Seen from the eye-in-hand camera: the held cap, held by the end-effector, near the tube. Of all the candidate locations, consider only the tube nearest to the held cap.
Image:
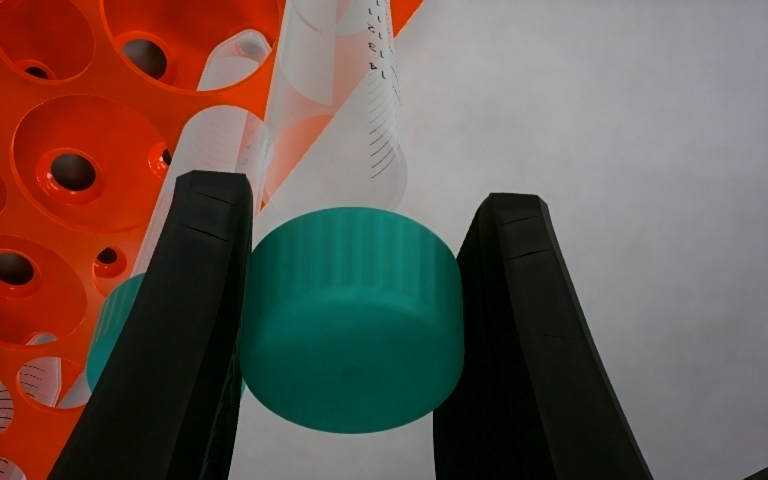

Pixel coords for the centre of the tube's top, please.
(331, 176)
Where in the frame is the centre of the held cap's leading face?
(352, 287)
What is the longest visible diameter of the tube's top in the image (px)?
152
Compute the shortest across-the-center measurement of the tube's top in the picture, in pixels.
131
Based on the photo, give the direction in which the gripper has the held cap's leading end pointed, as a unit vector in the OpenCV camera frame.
[-0.02, -0.68, 0.73]
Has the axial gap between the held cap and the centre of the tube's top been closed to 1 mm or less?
no
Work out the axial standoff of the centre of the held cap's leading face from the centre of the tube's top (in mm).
16.4
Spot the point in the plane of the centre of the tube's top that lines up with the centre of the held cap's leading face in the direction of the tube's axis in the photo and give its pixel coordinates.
(352, 198)
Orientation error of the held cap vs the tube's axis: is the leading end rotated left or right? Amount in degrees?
0.4° right
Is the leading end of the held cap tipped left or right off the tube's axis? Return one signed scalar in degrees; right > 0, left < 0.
+0.4
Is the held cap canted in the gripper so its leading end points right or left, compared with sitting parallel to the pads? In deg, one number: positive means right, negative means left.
0.0
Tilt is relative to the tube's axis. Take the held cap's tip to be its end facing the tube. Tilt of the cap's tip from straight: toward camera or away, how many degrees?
Toward, 8.5°
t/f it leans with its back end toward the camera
false
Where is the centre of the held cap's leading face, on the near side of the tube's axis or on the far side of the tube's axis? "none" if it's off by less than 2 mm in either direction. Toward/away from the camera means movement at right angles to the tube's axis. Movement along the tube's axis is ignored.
far side
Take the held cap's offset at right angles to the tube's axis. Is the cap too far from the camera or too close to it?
Too far from the camera, by 2.9 mm.
